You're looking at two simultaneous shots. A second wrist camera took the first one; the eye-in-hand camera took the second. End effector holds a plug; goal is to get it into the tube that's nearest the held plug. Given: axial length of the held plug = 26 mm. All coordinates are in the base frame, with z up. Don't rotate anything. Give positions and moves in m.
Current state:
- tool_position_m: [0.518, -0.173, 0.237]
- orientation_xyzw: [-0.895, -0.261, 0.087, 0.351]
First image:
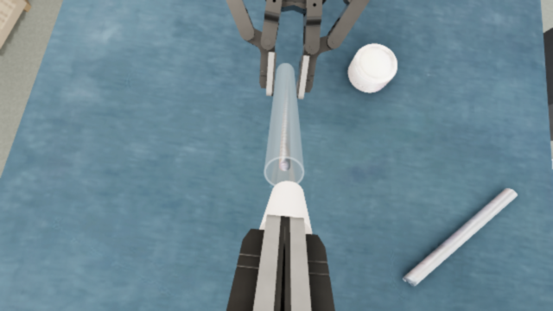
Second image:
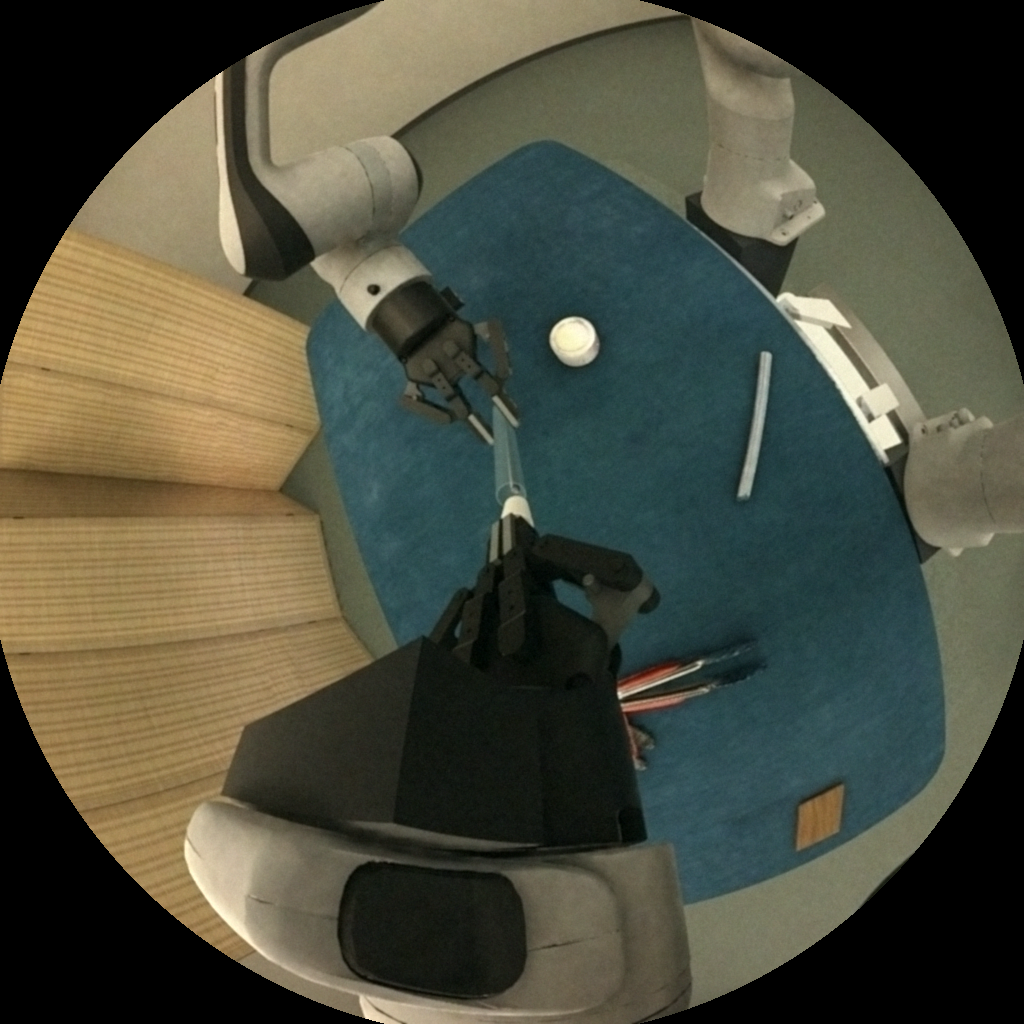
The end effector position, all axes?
[0.518, -0.173, 0.237]
